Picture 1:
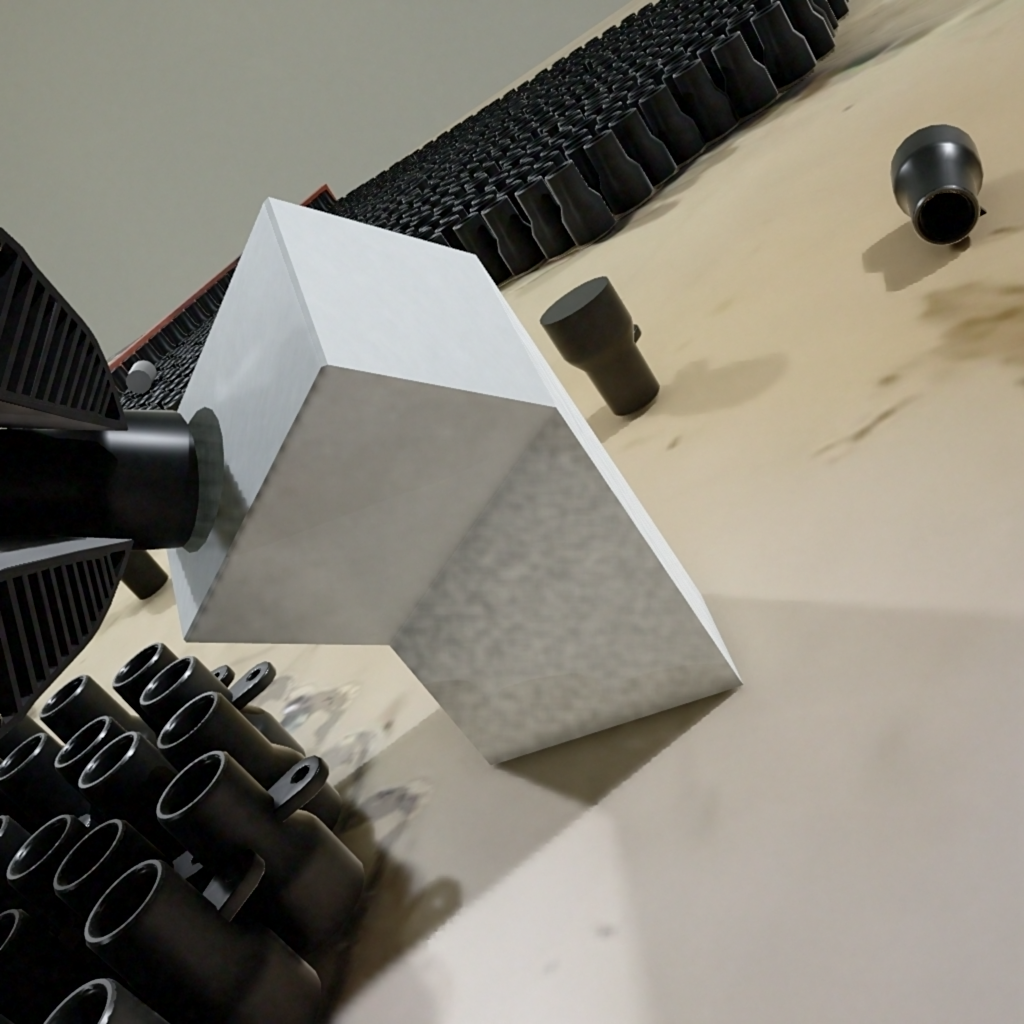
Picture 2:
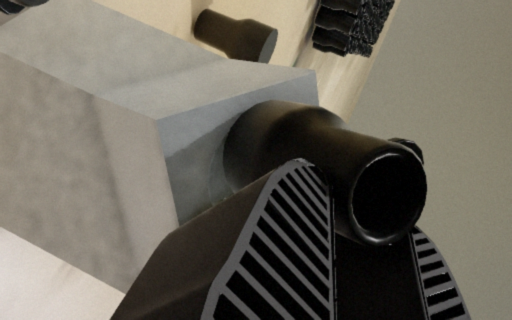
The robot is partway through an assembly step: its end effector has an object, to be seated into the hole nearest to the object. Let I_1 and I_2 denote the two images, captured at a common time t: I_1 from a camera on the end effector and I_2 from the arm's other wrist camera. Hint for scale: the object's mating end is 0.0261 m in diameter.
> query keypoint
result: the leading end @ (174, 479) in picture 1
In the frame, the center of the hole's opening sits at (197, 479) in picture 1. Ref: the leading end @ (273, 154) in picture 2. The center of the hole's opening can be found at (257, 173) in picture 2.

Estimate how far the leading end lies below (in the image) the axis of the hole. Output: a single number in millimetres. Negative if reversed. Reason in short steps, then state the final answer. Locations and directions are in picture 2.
Leading end at (273, 154), hole at (257, 173)
Gap along the axis ≈ 2.5 mm
Pushed straight in, it lands at (267, 152)
Its miss has a component of 23.3 px toward the top of the picture
Scale that way ≈ 4.15 px/mm
Offset = 23.3 / 4.15 = 5.6 mm
Answer: -5.6

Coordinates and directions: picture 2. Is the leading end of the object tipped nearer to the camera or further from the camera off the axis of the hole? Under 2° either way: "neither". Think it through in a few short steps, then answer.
If it were straight, the object would be seen about 38° from end-on
It's seen about 31° from end-on
Its rear end leans 38 - 31 = 7° nearer to the camera, so its leading end points further from the camera
Answer: Further

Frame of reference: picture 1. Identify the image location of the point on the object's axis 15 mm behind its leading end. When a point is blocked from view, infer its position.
(92, 481)

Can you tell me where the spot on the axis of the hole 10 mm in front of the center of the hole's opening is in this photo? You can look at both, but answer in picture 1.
(143, 473)

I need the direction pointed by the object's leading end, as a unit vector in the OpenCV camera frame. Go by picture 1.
[0.80, -0.04, 0.60]

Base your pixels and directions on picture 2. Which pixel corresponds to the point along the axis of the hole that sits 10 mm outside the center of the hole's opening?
(282, 184)

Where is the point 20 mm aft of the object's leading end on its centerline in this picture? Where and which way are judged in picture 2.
(320, 172)

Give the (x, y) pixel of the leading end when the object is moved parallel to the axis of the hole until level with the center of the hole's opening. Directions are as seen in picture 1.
(187, 481)
